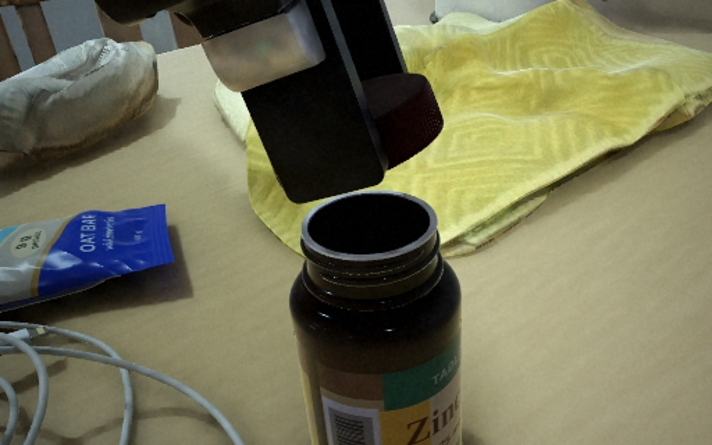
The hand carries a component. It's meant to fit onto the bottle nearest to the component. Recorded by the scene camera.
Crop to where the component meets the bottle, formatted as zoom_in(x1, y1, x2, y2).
zoom_in(200, 40, 510, 350)
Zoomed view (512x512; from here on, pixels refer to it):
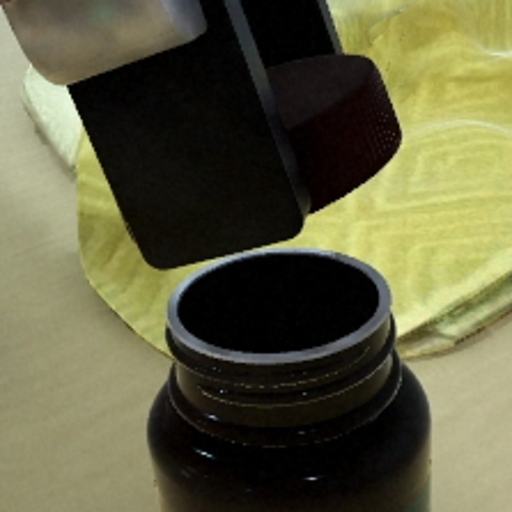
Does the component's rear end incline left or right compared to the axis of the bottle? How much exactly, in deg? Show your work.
Bottom at (263, 180)
10 mm back along its center line: (238, 116)
If it were straight, that would be at (258, 113)
The difference has a component of 19.5 px left
At about 7.22 px/mm, that's 19.5 / 7.22 = 2.7 mm
Its rear end leans asin(2.7 / 10) = 16° that way, so its bottom points right
=> Left, 16°
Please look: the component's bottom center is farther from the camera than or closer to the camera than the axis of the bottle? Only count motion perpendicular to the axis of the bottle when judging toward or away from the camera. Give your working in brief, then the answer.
Bottom at (263, 180), bottle at (278, 298)
Gap along the axis ≈ 21.5 mm
Pushed straight on, it lands at (274, 310)
Its miss has a component of 11.7 px closer to the camera
Scale that way ≈ 3.23 px/mm
Offset = 11.7 / 3.23 = 3.6 mm
=> Closer
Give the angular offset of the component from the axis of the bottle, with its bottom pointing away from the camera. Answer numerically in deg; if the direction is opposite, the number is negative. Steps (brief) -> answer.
If it were straight, the component would be seen about 67° from end-on
It's seen about 72° from end-on
Its rear end leans 72 - 67 = 5° farther from the camera, so its bottom points closer to the camera
=> -5
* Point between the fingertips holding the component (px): (266, 179)
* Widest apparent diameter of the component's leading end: 291 px
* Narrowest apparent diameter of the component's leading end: 89 px
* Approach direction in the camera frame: [0.08, 0.87, 0.49]
